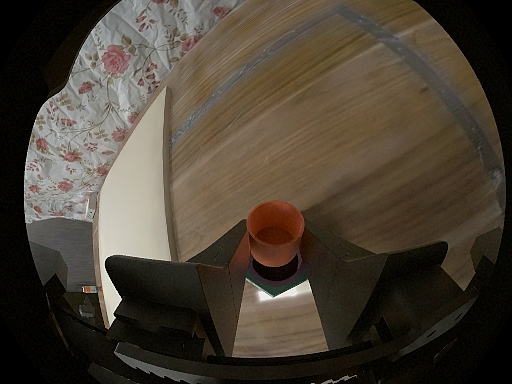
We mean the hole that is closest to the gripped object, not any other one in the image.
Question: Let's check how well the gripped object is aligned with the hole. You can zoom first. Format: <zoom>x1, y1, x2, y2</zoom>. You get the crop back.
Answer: <zoom>240, 200, 350, 310</zoom>
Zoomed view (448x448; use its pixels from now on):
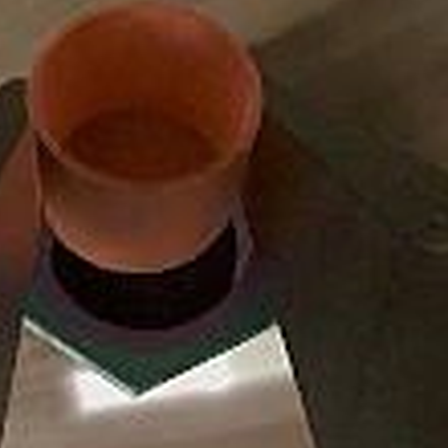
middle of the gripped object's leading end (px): (137, 187)
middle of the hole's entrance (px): (148, 228)
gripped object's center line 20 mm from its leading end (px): (143, 111)
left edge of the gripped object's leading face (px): (41, 178)
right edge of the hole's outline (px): (251, 235)
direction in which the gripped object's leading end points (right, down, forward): [0.03, 0.70, 0.71]
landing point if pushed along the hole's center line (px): (136, 201)
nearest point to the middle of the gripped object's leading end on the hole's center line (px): (149, 216)
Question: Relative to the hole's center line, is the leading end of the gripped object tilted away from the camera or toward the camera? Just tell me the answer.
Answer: toward
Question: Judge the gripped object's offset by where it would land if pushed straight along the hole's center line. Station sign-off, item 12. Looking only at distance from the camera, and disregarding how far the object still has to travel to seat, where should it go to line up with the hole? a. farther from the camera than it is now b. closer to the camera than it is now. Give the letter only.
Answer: b
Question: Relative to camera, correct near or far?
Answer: Near
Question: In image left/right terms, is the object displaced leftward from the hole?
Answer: Yes
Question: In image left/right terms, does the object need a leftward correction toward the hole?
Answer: No
